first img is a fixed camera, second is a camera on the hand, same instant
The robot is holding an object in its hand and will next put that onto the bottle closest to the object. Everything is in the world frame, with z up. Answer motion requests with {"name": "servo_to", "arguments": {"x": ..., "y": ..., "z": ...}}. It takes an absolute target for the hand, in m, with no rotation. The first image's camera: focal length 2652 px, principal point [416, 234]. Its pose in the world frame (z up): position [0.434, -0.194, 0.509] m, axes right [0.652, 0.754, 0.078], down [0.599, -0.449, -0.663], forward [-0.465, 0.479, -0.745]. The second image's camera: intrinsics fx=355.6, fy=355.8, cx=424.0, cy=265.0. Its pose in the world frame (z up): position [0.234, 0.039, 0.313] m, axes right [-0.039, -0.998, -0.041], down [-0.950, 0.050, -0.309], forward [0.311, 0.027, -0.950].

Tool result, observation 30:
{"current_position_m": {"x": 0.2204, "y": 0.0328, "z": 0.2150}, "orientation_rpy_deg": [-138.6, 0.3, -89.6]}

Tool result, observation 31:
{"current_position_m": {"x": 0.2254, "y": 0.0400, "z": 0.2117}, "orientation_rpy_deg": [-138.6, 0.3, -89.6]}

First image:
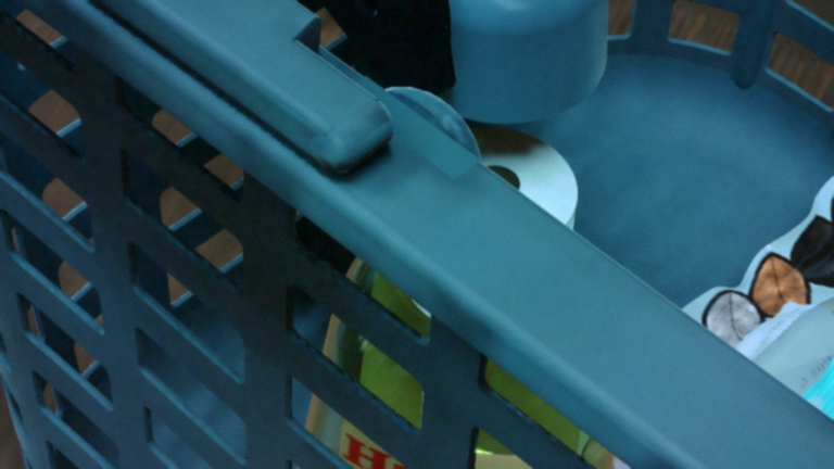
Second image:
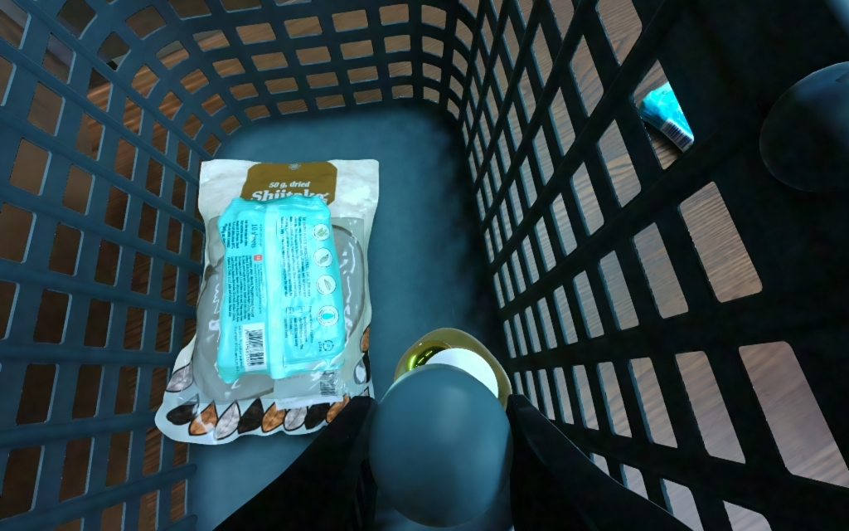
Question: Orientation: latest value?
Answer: [-138.6, 0.3, -89.6]

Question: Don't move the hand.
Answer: {"name": "servo_to", "arguments": {"x": 0.2254, "y": 0.0400, "z": 0.2117}}
